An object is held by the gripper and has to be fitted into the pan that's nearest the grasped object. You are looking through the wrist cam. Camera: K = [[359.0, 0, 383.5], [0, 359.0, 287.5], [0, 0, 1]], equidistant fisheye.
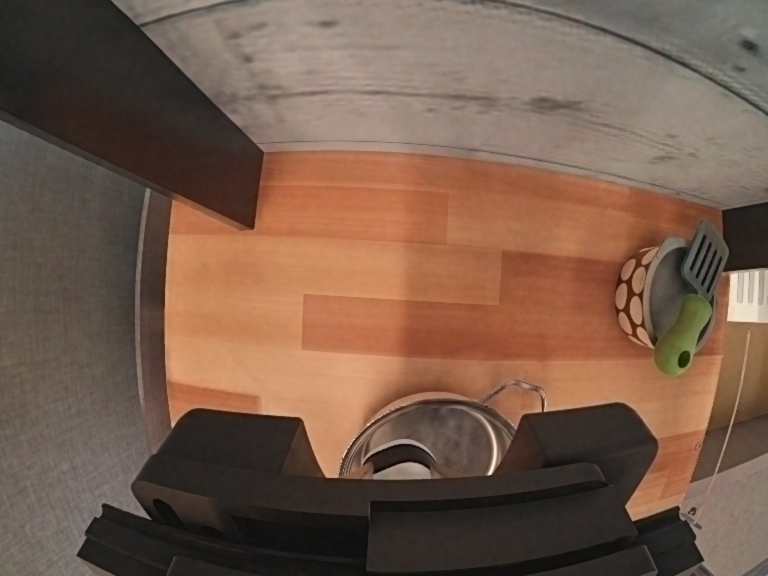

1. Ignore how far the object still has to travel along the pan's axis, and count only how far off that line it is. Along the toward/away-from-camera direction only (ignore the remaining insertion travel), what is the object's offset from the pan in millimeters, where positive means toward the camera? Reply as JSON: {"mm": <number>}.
{"mm": 15.3}
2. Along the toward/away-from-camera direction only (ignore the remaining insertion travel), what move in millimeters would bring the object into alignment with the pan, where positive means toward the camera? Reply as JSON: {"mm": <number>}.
{"mm": -15.3}
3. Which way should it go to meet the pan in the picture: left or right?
Right
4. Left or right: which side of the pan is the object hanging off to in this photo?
left
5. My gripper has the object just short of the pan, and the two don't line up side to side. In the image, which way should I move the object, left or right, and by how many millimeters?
Right, 16.6 mm
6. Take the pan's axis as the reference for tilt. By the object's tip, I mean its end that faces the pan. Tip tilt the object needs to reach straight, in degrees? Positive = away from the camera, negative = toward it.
-3°
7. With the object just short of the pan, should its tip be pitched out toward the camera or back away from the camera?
Out toward the camera
